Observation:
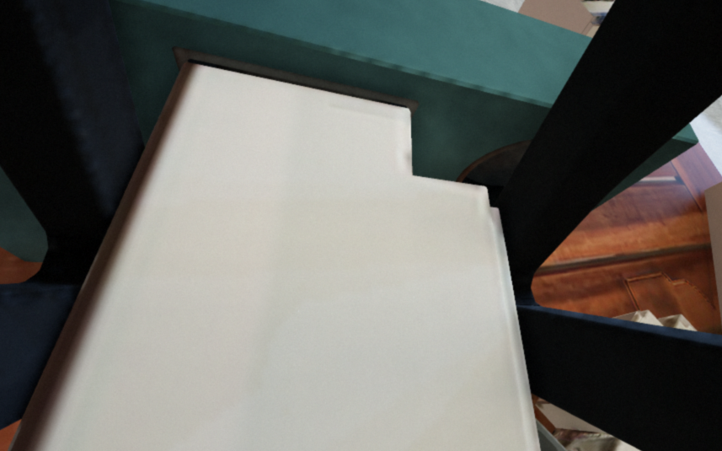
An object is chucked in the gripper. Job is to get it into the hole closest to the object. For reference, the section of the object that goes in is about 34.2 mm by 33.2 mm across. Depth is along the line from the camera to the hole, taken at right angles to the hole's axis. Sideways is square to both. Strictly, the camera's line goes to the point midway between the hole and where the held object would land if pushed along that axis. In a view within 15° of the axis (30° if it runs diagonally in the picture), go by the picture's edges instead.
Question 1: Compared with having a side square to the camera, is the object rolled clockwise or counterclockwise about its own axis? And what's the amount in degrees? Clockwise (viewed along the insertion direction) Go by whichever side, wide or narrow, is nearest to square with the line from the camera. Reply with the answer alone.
Counterclockwise, 2°
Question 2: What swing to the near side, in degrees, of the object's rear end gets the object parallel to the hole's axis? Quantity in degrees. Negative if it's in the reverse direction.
-1
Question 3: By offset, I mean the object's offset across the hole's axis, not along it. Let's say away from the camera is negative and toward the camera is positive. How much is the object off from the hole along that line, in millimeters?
+2.5 mm
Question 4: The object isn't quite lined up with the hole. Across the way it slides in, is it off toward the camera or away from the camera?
toward
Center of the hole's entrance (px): (301, 149)
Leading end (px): (302, 149)
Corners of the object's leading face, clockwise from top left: (186, 53), (410, 104), (368, 203), (218, 183)
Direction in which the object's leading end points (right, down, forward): [-0.05, -0.86, 0.50]
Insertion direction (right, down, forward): [-0.05, -0.87, 0.48]
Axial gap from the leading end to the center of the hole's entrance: 1.8 mm
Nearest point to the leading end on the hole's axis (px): (300, 156)
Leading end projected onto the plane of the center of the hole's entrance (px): (303, 141)
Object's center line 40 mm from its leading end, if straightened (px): (269, 378)
